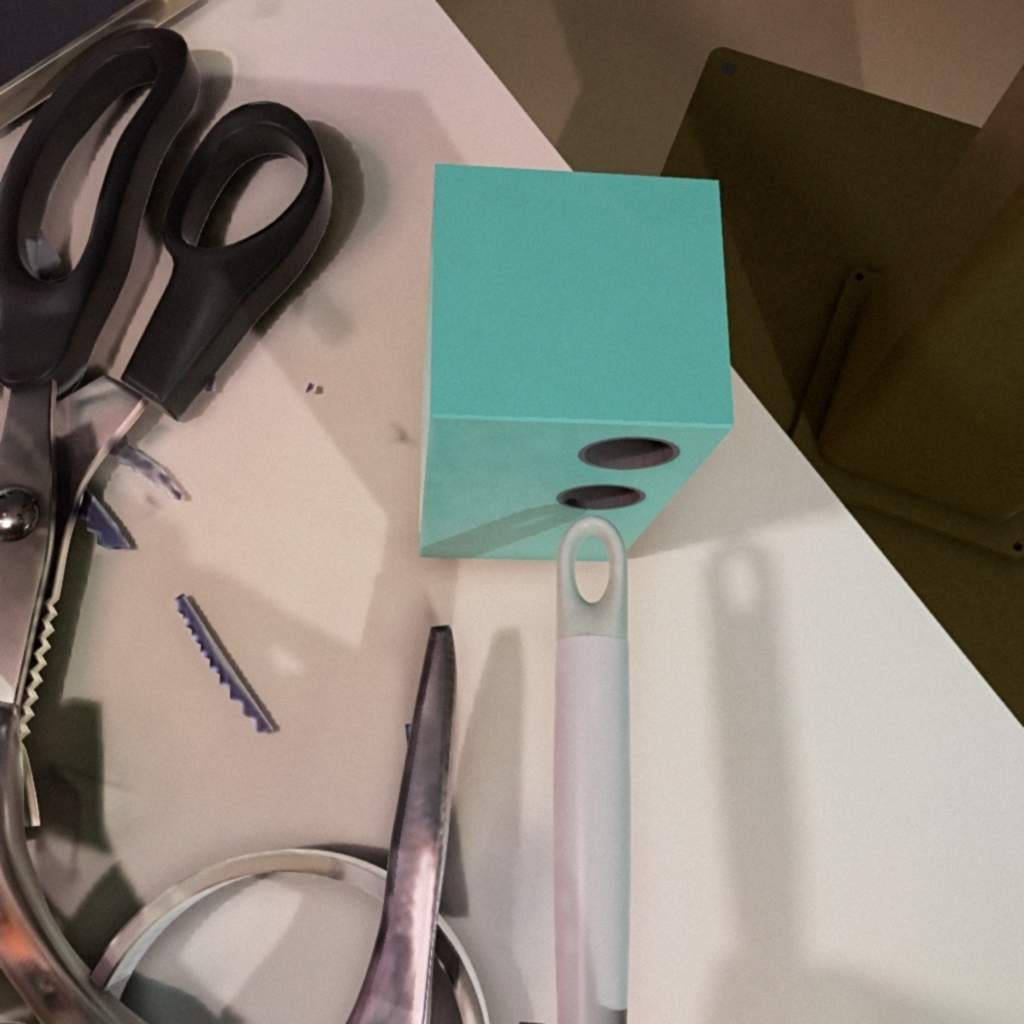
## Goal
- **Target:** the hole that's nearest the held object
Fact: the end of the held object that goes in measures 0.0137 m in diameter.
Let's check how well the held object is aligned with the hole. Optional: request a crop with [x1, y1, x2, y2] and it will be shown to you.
[390, 430, 770, 810]
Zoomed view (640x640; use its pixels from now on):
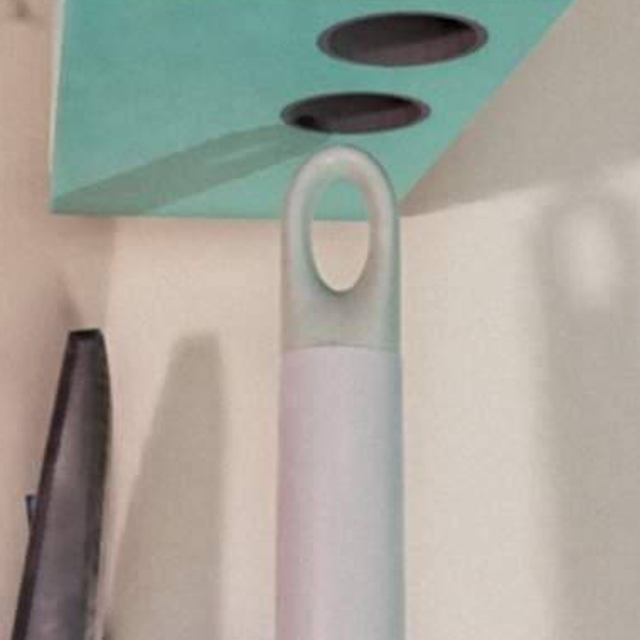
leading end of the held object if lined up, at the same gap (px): (356, 145)
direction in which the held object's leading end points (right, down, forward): [0.02, -0.94, 0.33]
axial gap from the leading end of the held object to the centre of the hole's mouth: 3.8 mm
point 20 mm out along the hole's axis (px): (359, 285)
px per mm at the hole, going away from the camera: 2.5
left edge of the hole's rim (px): (287, 115)
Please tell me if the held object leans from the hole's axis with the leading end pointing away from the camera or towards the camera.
away
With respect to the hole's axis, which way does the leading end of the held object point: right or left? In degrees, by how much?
1° right
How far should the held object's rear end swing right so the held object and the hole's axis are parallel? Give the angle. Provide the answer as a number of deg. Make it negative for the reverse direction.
1
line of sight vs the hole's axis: 73°
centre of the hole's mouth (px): (355, 113)
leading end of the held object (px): (340, 146)
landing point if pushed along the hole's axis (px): (339, 115)
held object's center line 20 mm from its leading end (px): (340, 317)
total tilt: 4°
